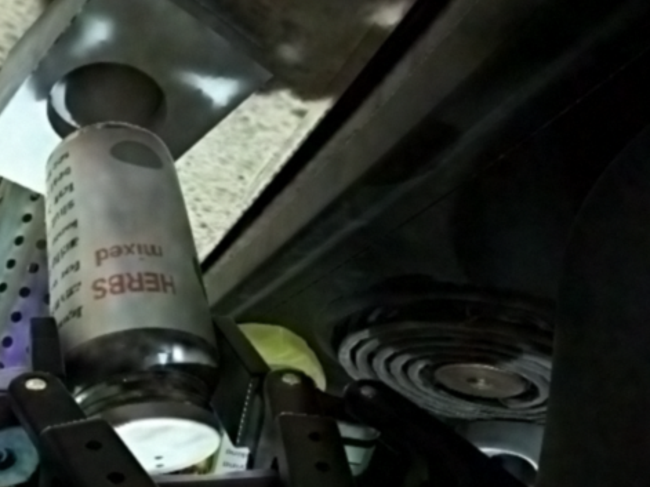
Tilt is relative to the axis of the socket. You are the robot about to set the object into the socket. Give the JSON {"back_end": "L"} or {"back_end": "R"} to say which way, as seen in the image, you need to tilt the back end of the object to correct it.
{"back_end": "L"}
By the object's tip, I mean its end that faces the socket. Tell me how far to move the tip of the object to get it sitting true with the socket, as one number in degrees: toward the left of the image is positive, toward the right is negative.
-5°
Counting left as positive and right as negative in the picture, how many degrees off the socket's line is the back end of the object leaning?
-5°
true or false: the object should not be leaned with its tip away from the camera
true
